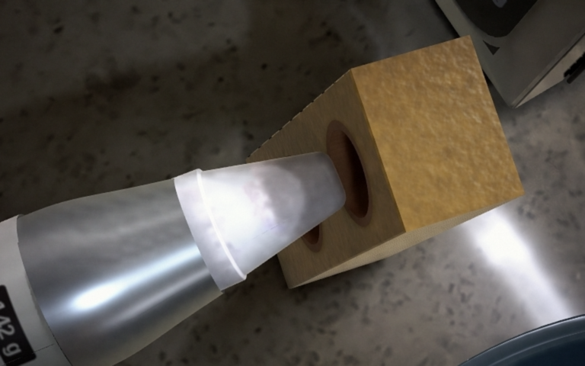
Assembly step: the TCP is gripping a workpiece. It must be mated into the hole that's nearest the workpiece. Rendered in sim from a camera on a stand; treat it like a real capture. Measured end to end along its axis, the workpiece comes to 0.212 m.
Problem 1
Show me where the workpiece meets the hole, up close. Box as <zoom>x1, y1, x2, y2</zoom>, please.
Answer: <zoom>90, 10, 410, 330</zoom>
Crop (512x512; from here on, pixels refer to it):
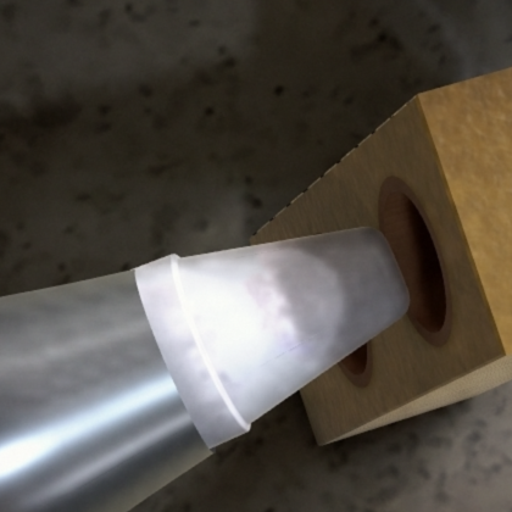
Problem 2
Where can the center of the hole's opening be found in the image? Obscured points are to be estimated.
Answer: (414, 261)
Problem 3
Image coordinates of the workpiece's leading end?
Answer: (398, 266)
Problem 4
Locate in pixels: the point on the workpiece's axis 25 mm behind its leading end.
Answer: (274, 316)
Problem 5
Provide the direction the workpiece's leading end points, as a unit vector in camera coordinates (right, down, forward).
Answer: [0.92, -0.38, -0.04]
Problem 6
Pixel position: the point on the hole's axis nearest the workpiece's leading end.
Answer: (399, 266)
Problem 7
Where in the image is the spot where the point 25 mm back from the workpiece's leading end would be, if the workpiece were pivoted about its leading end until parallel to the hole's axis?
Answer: (275, 303)
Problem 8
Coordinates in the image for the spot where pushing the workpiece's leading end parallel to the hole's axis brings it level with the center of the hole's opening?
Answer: (413, 261)
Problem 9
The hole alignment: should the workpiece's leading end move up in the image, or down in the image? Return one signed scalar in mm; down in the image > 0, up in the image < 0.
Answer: 0
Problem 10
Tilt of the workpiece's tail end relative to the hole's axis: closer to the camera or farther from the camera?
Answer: Farther
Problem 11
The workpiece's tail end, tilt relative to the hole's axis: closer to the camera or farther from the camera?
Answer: Farther
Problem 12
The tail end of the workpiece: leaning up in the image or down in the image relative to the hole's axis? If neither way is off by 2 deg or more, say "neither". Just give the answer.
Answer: Down
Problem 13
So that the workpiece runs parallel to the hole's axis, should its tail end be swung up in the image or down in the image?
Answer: Up
